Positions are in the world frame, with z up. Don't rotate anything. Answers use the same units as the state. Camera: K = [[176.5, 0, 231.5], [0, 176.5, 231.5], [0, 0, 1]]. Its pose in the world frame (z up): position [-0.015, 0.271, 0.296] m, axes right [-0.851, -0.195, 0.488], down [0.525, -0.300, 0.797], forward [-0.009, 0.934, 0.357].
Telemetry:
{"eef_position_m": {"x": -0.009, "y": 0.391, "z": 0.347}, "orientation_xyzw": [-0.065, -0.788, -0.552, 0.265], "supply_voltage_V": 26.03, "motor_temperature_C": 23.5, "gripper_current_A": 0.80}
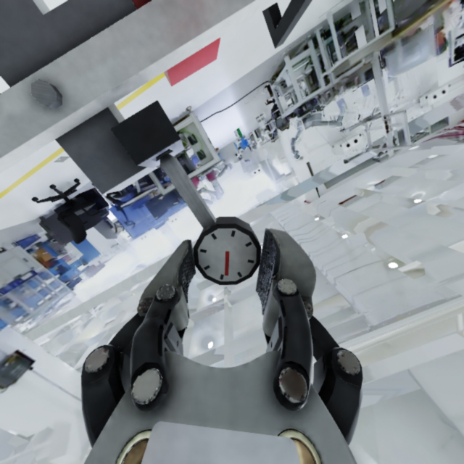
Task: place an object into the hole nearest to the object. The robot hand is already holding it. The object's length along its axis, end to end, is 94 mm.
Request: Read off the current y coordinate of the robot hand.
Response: 0.391
